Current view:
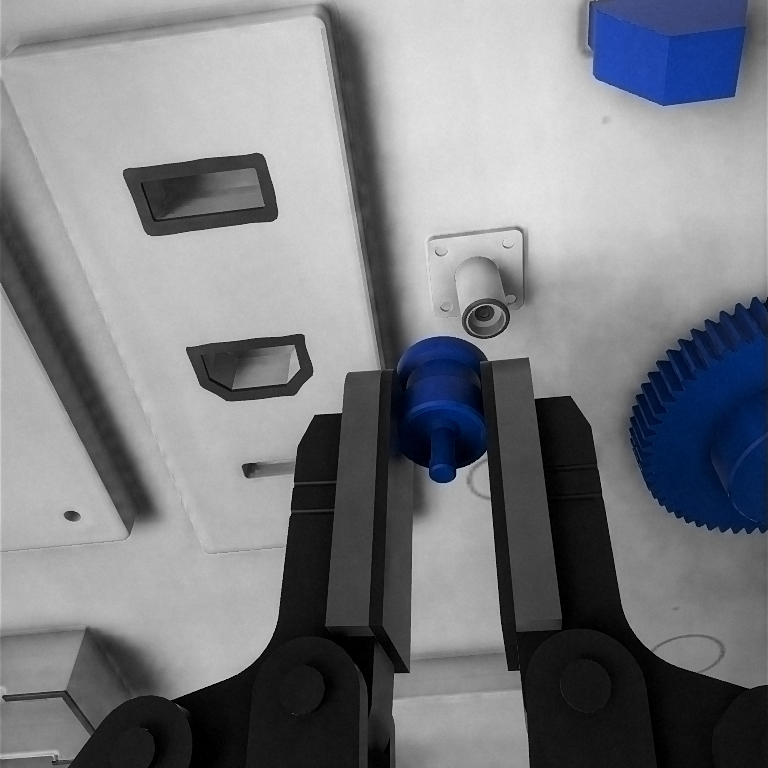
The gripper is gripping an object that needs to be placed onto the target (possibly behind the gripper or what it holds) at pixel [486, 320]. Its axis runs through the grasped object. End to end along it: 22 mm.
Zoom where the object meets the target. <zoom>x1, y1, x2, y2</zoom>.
<zoom>320, 170, 670, 520</zoom>
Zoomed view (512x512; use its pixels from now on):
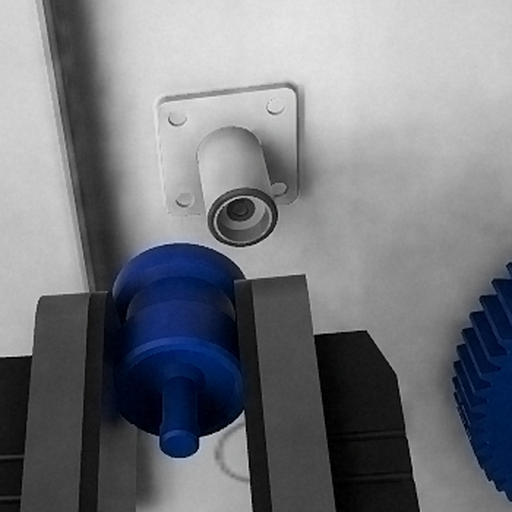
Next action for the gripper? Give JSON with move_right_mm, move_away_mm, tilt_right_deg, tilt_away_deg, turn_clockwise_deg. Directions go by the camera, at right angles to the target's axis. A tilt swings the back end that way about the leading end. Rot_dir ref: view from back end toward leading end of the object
{"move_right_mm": 8.2, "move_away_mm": 3.6, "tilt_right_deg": 5, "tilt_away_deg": 1, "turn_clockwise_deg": 0}
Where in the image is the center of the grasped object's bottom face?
[181, 296]
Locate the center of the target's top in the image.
[243, 220]
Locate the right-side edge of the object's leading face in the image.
[249, 288]
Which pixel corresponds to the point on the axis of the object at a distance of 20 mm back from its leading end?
[179, 430]
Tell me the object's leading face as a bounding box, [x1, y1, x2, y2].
[112, 240, 250, 347]
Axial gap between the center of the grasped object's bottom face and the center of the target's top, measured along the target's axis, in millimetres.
17.0 mm
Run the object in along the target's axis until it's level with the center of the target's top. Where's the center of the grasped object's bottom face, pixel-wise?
[170, 207]
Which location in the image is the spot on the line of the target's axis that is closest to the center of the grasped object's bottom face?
[261, 309]
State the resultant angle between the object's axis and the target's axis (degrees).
5 degrees
